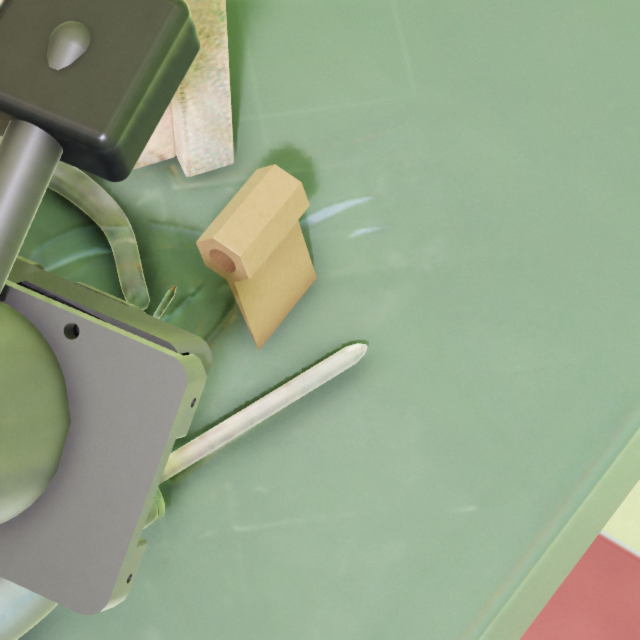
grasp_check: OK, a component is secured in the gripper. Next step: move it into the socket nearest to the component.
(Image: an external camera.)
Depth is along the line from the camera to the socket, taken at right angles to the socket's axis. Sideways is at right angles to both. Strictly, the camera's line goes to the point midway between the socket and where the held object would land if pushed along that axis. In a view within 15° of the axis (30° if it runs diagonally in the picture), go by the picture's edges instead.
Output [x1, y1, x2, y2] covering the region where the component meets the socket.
[120, 180, 280, 340]
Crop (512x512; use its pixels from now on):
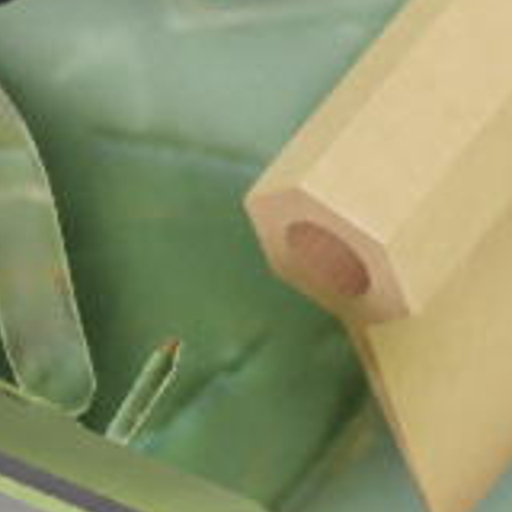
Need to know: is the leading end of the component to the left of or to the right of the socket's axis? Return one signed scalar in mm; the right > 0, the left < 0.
-5
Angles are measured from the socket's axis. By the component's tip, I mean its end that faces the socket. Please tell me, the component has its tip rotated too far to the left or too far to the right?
Too far to the left.
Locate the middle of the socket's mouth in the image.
[327, 258]
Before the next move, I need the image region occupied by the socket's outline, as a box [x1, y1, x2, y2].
[285, 221, 370, 296]
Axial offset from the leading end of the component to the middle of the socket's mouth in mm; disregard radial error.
16 mm
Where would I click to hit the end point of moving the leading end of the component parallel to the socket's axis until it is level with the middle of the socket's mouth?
[281, 217]
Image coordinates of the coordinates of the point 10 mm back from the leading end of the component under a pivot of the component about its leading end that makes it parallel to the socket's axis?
[111, 421]
